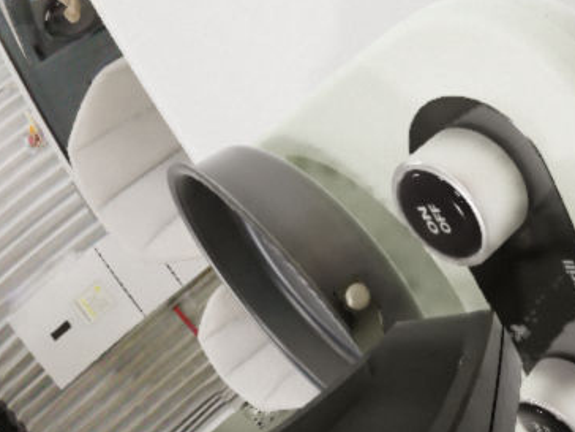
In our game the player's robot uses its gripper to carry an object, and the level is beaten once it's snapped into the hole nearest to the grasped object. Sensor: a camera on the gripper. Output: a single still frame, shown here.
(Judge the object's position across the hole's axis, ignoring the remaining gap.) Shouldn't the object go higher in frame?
No
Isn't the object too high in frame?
Yes
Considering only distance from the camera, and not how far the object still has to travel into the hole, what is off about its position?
It is too close to the camera
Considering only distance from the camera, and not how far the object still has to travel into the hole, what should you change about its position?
Move it farther from the camera
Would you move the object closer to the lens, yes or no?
No
